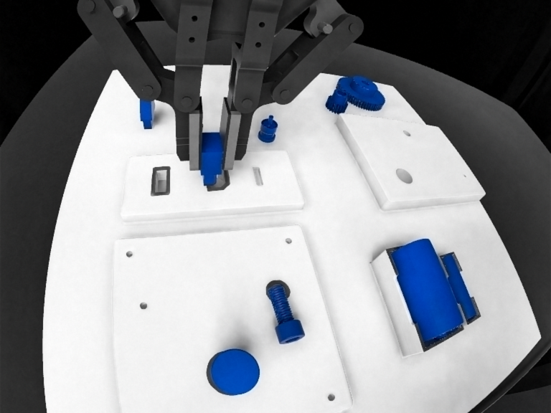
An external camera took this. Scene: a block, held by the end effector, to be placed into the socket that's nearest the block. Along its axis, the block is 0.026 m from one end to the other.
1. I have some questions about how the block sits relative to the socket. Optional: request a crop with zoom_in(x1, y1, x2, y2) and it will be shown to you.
zoom_in(160, 110, 260, 210)
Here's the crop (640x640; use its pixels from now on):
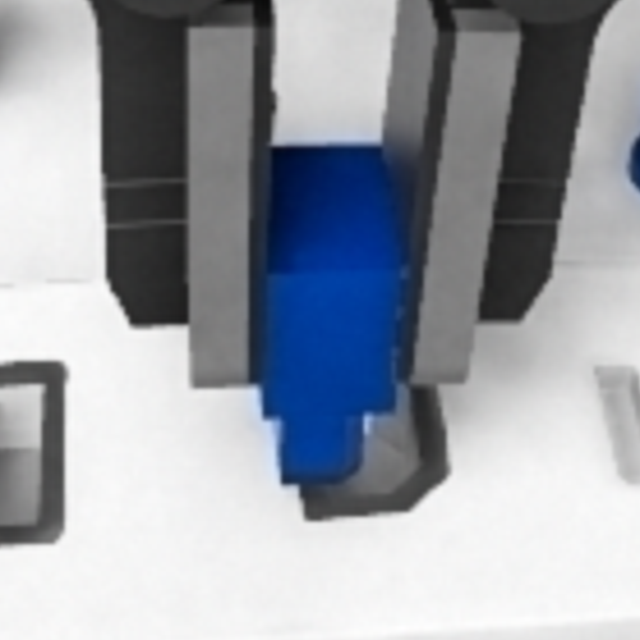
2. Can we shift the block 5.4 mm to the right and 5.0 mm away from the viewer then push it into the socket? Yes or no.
No. Tilt the block's top 8° toward the viewer, pivoting on its bottom. Then make that move, and push it straight in.
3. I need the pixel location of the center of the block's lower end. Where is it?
(313, 428)
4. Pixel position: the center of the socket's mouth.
(367, 426)
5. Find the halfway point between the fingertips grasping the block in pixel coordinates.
(323, 265)
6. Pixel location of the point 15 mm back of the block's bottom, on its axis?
(320, 305)
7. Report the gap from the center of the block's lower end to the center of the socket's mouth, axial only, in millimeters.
5.1 mm
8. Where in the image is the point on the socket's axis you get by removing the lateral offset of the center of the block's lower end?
(369, 392)
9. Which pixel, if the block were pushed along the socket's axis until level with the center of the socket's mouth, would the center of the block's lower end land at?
(313, 462)
